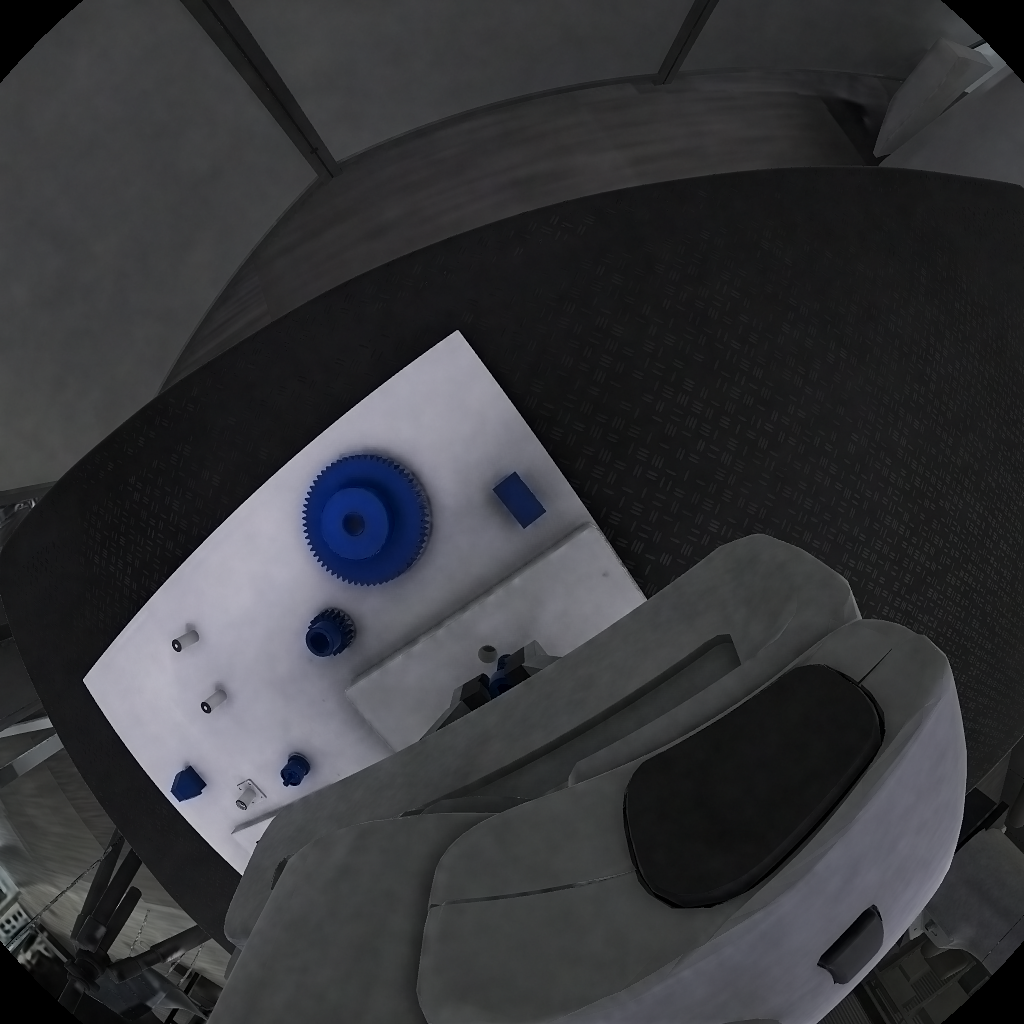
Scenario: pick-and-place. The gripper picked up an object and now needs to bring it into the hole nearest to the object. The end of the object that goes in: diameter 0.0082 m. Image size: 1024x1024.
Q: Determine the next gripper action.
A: Shift the object 9.2 mm left and 2.0 mm farther from the camera. Then push it straight in.
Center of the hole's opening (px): (487, 654)
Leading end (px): (507, 661)
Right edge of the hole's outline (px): (497, 655)
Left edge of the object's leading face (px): (497, 660)
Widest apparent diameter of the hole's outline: 19 px
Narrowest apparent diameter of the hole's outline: 17 px
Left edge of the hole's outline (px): (478, 653)
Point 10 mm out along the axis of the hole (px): (486, 663)
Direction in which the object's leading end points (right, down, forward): [0.02, -0.11, 0.99]
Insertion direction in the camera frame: [0.01, -0.09, 1.00]
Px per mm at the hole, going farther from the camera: 1.9
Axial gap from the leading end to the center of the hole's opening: 10.8 mm
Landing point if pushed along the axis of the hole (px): (507, 652)
